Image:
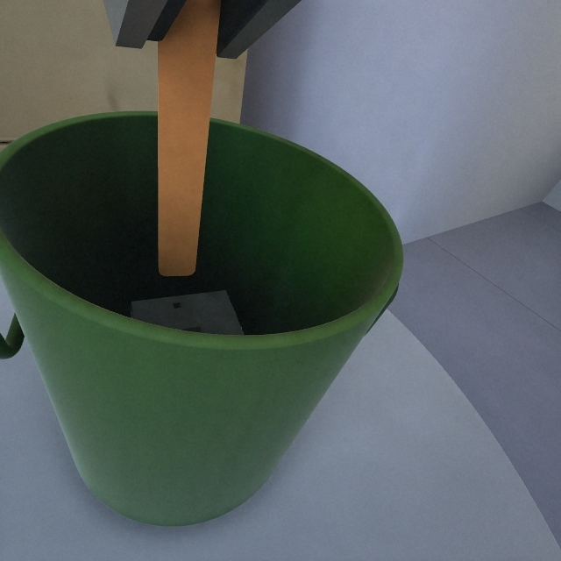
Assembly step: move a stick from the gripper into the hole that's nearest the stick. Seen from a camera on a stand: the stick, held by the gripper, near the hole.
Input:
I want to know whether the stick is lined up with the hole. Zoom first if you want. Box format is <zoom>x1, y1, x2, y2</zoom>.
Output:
<zoom>90, 170, 300, 380</zoom>
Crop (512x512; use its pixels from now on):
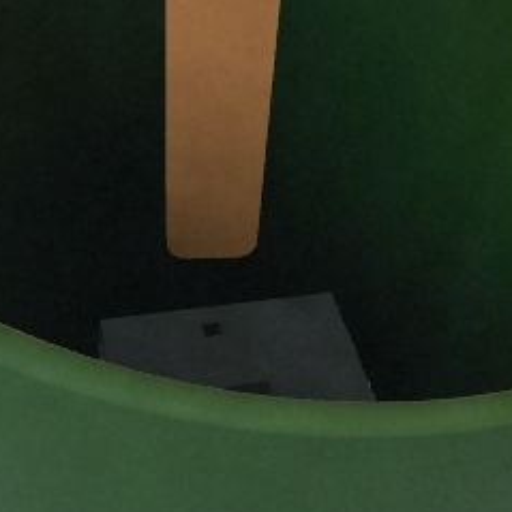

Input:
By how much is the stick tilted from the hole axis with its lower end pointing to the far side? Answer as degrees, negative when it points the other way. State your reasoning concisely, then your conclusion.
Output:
If it were straight, the stick would be seen about 47° from end-on
It's seen about 47° from end-on
Its rear end leans 47 - 47 = 0°
Answer: 0

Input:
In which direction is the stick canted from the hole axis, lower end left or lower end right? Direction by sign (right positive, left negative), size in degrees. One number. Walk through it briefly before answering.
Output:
Lower end at [211, 251]
20 mm back along its center line: [218, 97]
If it were straight, that would be at [222, 96]
The difference has a component of 3.4 px left
At about 11.16 px/mm, that's 3.4 / 11.16 = 0.3 mm
Its rear end leans asin(0.3 / 20) = 1° that way, so its lower end points right
Answer: 1

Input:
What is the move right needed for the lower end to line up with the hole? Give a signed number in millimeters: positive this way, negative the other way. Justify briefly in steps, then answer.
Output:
Lower end at [211, 251], hole at [231, 396]
Gap along the axis ≈ 25.1 mm
Pushed straight in, it lands at [201, 393]
Its miss has a component of 29.9 px left
Scale that way ≈ 8.05 px/mm
Offset = 29.9 / 8.05 = 3.7 mm
Answer: 3.7

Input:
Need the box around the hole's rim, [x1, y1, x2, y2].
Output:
[186, 380, 274, 414]

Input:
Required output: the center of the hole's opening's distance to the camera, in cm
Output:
11.5 cm

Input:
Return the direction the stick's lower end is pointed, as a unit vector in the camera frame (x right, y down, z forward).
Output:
[-0.23, 0.71, 0.66]

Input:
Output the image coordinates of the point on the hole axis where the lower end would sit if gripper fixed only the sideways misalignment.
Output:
[246, 256]

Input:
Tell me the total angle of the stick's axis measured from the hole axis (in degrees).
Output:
1 degree

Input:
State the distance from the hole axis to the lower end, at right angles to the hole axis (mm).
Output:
3.7 mm
